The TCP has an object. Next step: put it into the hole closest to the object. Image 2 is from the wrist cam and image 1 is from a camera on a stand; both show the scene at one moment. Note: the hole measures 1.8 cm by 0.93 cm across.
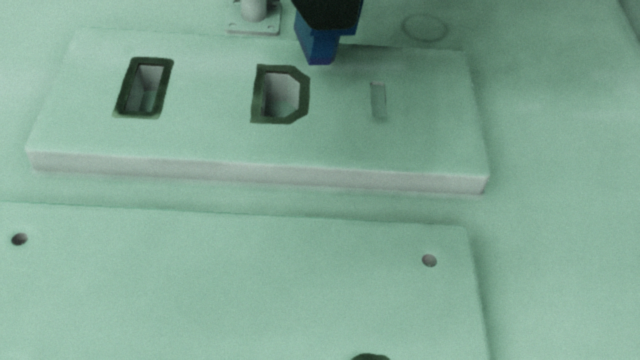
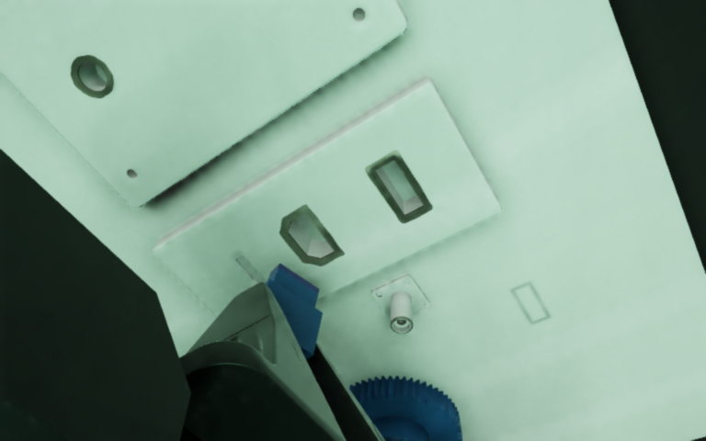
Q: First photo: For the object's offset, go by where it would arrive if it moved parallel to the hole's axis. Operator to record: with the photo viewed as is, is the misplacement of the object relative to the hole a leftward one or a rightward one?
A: Rightward
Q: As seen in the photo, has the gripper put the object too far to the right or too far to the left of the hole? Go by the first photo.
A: It has put it too far to the right.
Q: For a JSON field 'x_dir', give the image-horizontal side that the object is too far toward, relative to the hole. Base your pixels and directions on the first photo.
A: right
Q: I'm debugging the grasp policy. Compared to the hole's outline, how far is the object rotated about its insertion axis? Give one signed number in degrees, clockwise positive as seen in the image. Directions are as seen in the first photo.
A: -18°
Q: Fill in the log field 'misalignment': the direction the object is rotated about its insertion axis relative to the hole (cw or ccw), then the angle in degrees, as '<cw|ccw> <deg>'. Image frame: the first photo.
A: ccw 18
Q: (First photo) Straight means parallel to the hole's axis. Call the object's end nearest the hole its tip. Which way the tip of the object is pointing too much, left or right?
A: It points too much to the left.
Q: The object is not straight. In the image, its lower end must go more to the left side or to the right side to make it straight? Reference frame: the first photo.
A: right
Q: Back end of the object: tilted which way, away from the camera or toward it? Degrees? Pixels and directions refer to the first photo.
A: Away from the camera, 4°
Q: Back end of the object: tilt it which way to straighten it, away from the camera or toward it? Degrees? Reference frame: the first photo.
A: Toward the camera, 4°
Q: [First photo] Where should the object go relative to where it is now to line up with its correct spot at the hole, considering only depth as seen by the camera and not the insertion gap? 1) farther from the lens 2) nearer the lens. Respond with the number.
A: 2
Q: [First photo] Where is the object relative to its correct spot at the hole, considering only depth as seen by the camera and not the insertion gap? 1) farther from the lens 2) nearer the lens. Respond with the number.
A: 1
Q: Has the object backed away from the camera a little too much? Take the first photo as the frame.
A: Yes
